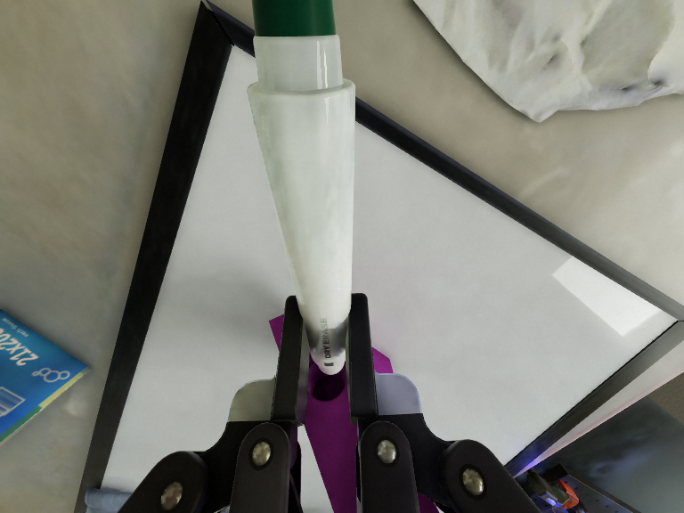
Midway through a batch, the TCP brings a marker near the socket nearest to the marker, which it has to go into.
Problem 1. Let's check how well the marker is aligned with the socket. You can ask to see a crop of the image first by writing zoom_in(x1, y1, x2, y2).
zoom_in(260, 290, 400, 430)
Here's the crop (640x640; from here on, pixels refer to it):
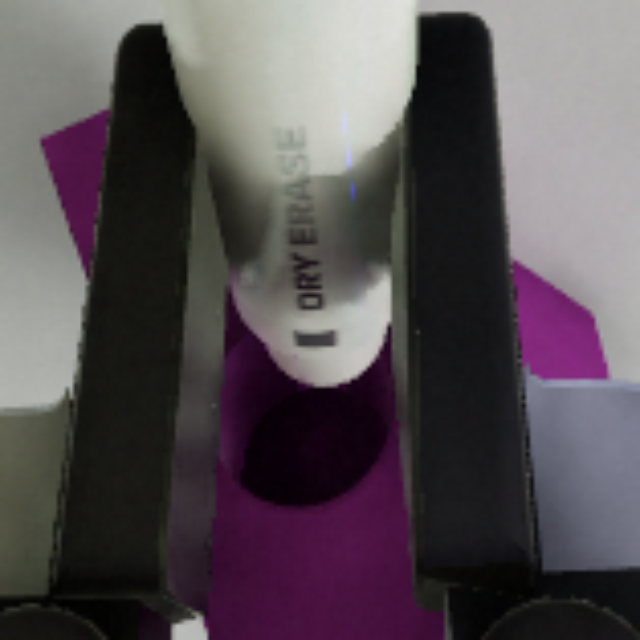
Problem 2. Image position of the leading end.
(325, 324)
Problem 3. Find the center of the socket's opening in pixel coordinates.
(301, 402)
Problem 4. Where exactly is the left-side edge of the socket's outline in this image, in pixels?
(211, 429)
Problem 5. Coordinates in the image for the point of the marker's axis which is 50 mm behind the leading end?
(297, 59)
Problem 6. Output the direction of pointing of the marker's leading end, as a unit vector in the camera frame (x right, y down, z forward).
[0.01, 0.71, 0.70]
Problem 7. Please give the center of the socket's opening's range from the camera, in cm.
12.8 cm
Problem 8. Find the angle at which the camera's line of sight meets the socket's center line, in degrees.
17.0 degrees
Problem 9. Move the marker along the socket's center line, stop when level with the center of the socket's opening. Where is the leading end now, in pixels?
(326, 330)
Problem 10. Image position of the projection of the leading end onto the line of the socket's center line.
(300, 397)
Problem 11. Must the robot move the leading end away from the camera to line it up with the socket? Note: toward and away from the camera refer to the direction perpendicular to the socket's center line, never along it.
No
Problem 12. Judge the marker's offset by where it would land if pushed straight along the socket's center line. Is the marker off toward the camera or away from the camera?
away from the camera
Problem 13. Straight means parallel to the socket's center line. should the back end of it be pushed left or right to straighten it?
left
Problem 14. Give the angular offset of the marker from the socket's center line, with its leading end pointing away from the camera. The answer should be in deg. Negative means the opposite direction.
-1.7
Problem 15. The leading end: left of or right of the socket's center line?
Right
